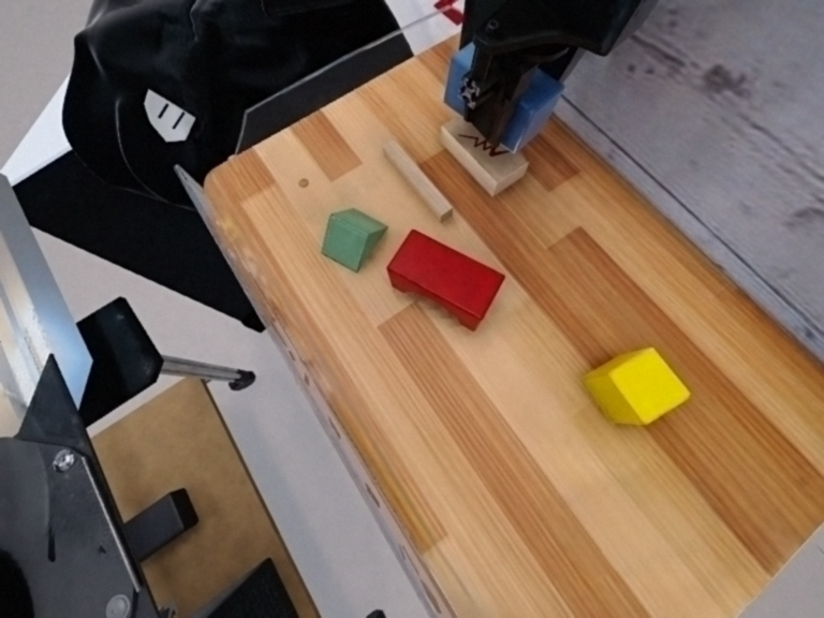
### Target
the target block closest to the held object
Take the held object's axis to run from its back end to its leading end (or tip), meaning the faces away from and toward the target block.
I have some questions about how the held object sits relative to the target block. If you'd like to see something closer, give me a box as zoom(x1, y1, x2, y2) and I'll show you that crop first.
zoom(400, 70, 580, 250)
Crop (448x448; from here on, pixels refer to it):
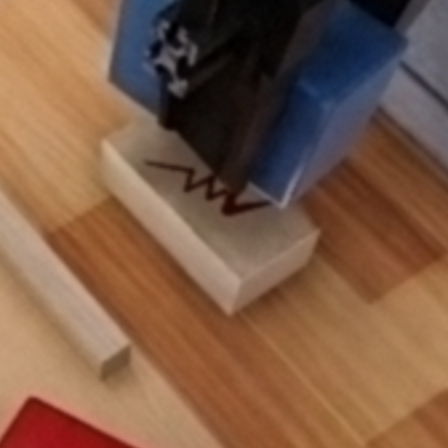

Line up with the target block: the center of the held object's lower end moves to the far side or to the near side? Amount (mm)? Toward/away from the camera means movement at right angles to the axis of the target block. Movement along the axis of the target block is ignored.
Near side, 3.4 mm

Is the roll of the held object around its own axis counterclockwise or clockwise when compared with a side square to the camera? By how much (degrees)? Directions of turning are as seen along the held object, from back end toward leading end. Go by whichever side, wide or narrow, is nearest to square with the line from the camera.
Clockwise, 29 degrees

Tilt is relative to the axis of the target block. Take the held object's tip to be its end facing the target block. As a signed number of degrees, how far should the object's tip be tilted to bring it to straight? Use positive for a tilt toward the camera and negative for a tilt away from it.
-5°

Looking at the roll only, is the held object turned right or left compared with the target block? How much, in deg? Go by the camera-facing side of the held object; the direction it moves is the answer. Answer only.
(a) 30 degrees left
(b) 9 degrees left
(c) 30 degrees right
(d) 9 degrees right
d

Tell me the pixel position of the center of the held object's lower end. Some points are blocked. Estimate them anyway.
(228, 115)

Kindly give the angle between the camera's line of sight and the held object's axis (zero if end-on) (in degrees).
52 degrees

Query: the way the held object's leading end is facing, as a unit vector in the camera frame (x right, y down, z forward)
[-0.03, 0.35, 0.94]

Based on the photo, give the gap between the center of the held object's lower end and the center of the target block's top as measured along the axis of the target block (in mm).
18.6 mm

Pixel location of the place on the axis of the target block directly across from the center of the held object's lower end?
(222, 125)

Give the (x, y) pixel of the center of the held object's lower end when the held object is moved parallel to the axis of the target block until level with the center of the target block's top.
(215, 172)

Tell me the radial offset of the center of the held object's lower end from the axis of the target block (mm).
3.5 mm
